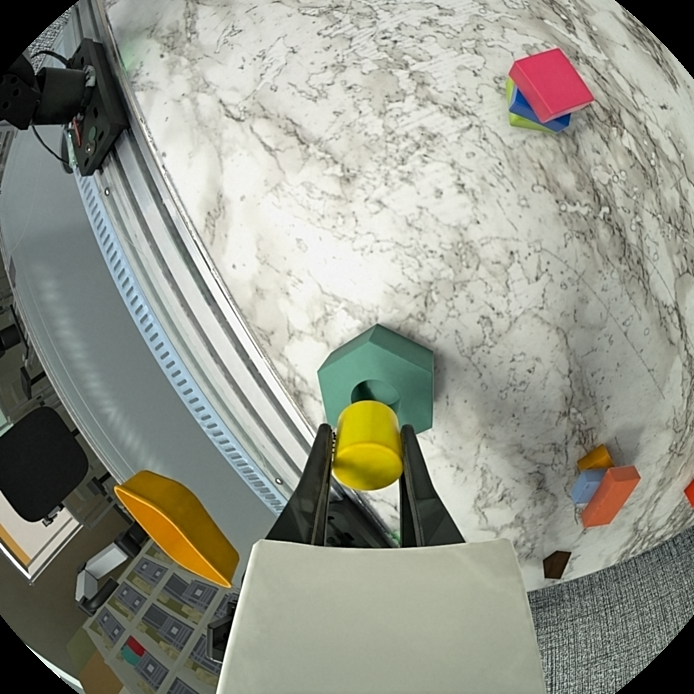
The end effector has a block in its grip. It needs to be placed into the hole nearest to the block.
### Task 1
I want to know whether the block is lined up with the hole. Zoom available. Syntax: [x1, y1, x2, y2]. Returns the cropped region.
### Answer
[280, 310, 460, 490]
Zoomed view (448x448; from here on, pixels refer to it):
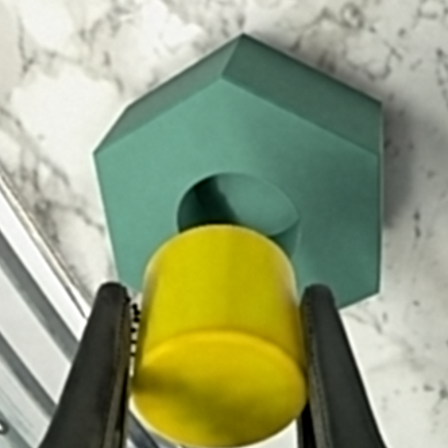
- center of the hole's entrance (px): [237, 227]
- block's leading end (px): [219, 284]
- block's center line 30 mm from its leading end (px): [219, 394]
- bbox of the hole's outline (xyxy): [176, 172, 300, 277]
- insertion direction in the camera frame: [0.26, -0.40, 0.88]
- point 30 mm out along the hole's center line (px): [212, 303]
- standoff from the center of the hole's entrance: 37.5 mm
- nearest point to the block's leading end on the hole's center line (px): [204, 325]
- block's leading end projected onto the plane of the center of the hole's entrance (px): [251, 188]
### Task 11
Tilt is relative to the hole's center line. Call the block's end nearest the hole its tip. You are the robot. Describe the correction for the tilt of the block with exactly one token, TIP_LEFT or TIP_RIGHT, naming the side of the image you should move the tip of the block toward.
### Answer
TIP_RIGHT
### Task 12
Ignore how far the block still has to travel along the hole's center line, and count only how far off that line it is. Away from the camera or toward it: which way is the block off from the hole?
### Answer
toward
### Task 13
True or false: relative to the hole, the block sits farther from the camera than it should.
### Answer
False
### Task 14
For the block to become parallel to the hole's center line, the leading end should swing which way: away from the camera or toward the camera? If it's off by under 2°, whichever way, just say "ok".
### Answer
toward
